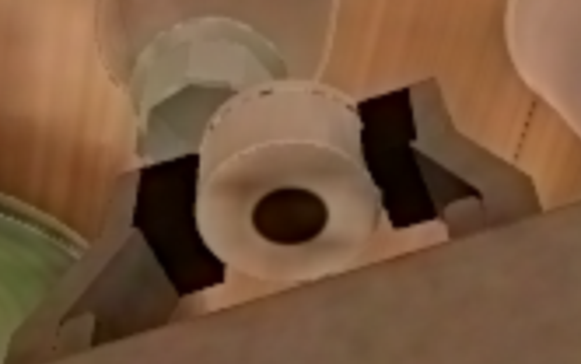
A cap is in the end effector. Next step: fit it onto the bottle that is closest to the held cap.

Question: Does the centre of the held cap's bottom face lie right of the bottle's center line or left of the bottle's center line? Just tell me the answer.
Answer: Right
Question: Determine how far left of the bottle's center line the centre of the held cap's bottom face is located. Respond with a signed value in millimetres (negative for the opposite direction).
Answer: -15.4
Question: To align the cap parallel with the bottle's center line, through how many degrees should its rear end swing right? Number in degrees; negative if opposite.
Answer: 0
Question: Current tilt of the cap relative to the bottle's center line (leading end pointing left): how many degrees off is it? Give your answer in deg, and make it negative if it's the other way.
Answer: 0
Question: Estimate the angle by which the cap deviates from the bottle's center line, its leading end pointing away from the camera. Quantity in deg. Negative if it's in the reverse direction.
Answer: -4
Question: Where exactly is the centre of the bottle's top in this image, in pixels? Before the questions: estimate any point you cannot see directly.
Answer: (205, 136)
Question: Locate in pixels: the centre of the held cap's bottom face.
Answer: (289, 148)
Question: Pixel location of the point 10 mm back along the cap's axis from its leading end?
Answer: (290, 186)
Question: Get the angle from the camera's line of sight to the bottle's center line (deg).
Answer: 35
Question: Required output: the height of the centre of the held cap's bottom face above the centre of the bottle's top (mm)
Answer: 4.4
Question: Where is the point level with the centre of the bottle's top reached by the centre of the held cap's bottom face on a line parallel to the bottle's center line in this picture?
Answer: (289, 133)
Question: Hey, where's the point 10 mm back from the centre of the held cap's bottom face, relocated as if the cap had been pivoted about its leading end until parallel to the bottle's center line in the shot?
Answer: (290, 182)
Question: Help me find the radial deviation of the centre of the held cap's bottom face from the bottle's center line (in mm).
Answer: 15.4
